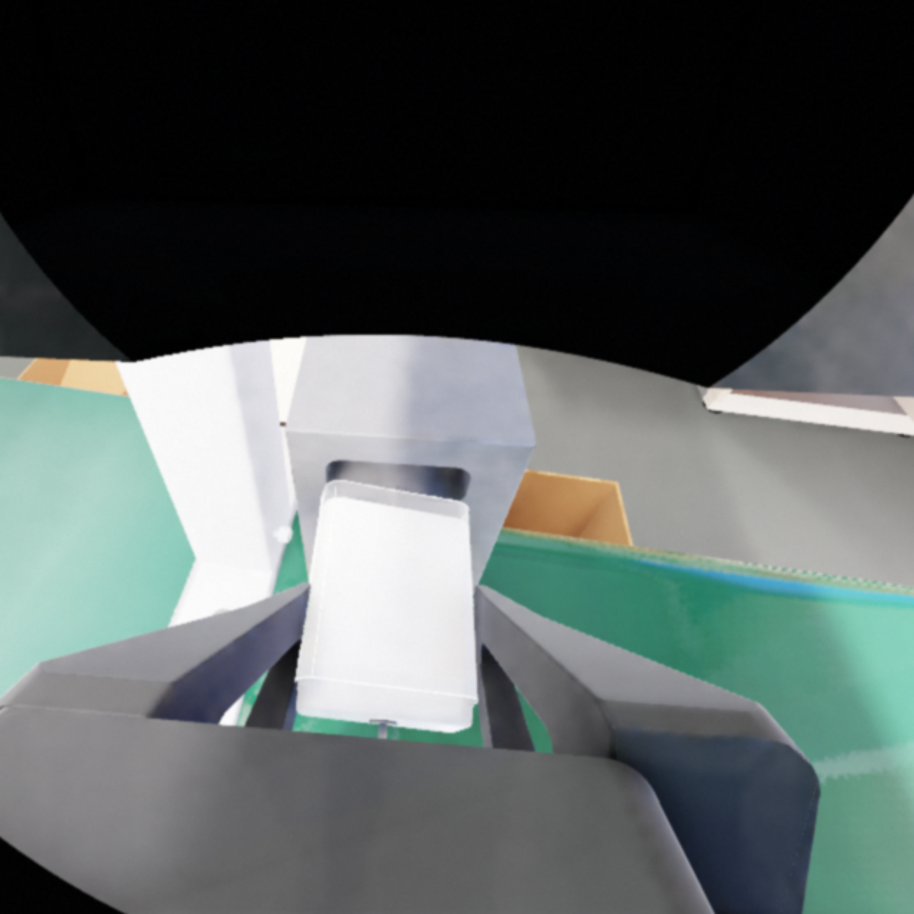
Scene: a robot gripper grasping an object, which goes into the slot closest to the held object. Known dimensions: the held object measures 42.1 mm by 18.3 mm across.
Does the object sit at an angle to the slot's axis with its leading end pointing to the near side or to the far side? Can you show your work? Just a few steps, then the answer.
If it were straight, the object would be seen about 58° from end-on
It's seen about 61° from end-on
Its back end leans 61 - 58 = 3° to the far side, so its leading end points to the near side
=> Near side

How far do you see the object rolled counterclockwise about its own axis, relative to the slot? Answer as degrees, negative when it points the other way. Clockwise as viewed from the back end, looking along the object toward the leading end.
-12

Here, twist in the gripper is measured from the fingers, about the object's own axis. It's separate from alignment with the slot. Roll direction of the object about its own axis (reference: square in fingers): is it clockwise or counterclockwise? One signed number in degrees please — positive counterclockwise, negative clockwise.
-15

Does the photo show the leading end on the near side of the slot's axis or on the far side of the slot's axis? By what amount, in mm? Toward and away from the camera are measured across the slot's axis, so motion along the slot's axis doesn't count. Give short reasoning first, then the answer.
Leading end at [395, 485], slot at [397, 482]
Gap along the axis ≈ 2.3 mm
Pushed straight in, it lands at [395, 479]
Its miss has a component of 3.0 px to the near side
Scale that way ≈ 1.84 px/mm
Offset = 3.0 / 1.84 = 1.6 mm
=> Near side, 1.6 mm

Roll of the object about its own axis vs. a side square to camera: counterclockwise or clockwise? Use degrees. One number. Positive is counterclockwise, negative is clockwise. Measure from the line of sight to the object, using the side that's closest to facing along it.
-14
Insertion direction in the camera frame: [0.05, -0.70, 0.71]
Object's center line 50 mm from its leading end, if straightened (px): [388, 677]
